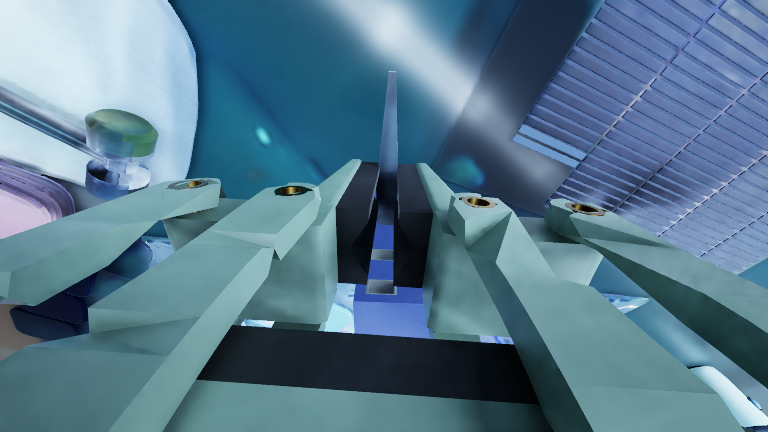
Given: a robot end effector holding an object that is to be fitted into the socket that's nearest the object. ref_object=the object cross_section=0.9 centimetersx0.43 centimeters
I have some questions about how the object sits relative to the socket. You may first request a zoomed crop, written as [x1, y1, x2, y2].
[280, 140, 450, 310]
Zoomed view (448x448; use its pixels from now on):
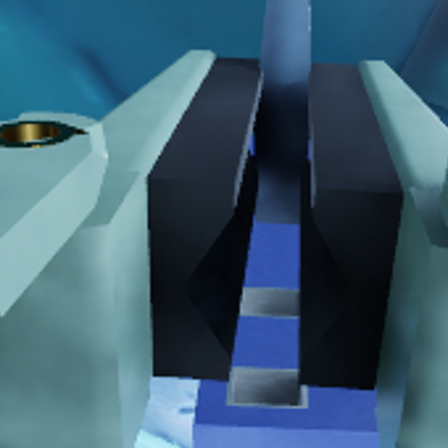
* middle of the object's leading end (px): (278, 216)
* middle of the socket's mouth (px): (269, 302)
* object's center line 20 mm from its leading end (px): (282, 121)
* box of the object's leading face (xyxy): [254, 208, 301, 225]
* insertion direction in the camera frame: [-0.04, 0.83, 0.56]
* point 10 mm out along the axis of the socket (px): (271, 264)
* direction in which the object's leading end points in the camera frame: [-0.03, 0.78, 0.63]
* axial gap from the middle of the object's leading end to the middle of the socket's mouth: 22.8 mm
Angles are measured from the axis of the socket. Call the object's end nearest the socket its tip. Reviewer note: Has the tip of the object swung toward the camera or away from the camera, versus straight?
The tip has swung 5° away from the camera.
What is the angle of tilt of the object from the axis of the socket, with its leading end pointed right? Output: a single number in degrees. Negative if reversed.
0
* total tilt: 5 deg
